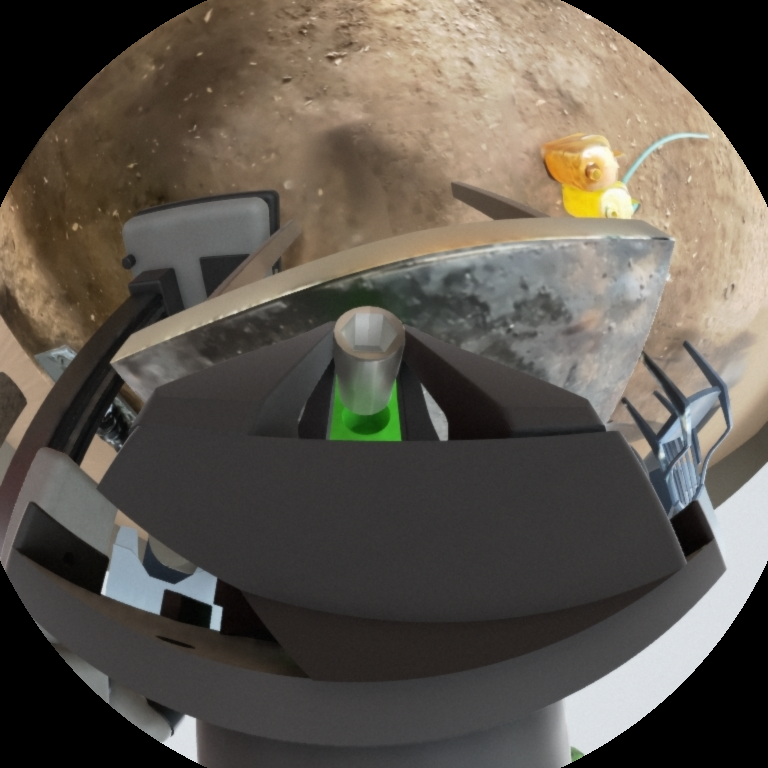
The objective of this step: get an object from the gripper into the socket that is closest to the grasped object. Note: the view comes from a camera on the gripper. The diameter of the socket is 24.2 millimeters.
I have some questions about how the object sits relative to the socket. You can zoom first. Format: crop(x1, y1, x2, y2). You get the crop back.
crop(240, 300, 510, 570)
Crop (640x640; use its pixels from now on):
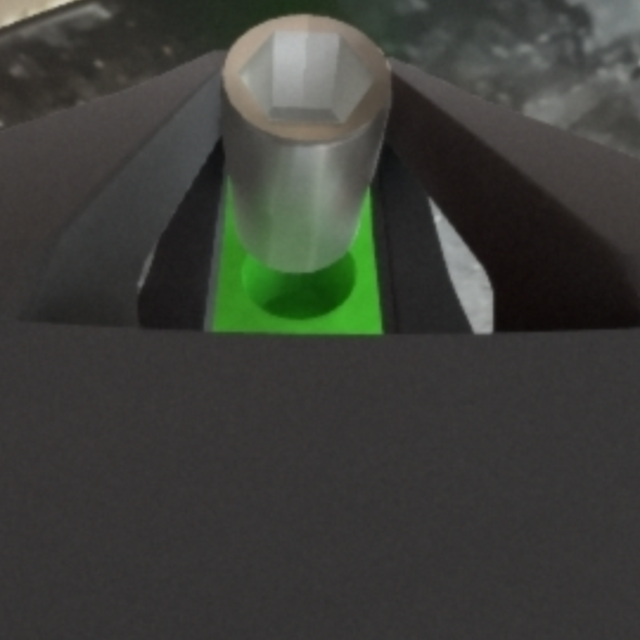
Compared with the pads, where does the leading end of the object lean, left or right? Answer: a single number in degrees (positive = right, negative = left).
0
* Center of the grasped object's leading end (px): [296, 217]
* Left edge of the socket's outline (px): [241, 273]
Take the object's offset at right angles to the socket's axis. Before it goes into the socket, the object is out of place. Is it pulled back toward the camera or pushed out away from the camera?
Pulled back
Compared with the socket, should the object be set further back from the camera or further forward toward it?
Further back
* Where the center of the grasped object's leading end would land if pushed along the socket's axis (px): [298, 303]
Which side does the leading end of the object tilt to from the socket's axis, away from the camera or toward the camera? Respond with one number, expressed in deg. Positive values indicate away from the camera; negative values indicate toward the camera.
14
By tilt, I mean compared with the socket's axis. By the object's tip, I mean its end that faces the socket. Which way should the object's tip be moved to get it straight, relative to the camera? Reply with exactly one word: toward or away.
toward
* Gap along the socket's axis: 25.3 mm
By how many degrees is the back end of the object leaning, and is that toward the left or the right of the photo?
3°, toward the right.
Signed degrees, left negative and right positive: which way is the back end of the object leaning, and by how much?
+3°
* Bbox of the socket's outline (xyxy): [241, 228, 357, 320]
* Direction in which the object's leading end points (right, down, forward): [-0.09, 0.51, 0.85]
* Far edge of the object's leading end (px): [295, 165]
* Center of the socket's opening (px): [299, 272]
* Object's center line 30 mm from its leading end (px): [304, 111]
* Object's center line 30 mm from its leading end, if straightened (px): [293, 76]
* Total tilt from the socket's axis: 14°
